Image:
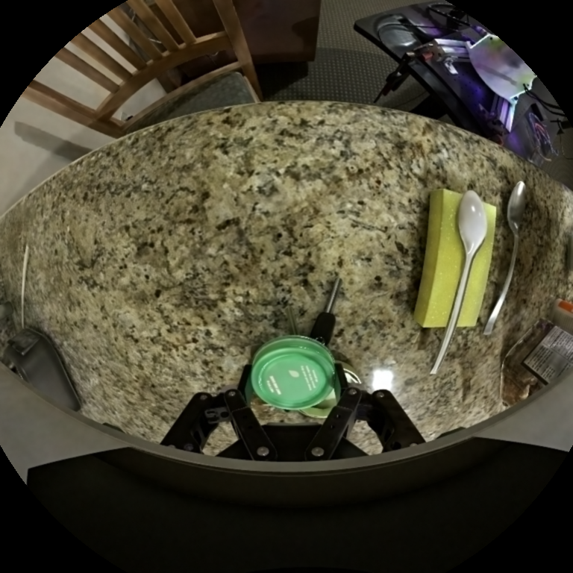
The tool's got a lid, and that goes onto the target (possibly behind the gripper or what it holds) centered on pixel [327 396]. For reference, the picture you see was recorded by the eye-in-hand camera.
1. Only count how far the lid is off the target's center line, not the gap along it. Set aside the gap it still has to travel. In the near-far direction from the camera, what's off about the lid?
It's too near the camera.

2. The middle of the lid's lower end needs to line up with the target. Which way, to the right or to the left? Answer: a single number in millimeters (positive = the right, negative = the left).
28.3

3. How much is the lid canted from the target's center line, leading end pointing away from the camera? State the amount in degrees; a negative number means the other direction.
-1
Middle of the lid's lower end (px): x=293, y=371
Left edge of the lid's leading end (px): x=251, y=373
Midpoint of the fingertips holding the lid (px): x=293, y=369
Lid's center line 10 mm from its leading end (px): x=293, y=378
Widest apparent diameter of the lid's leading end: 85 px
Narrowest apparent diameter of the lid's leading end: 66 px
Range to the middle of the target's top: 22.0 cm
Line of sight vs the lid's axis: 38°
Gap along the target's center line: 1.4 mm
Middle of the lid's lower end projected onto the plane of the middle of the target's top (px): x=293, y=370
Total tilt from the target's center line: 1°
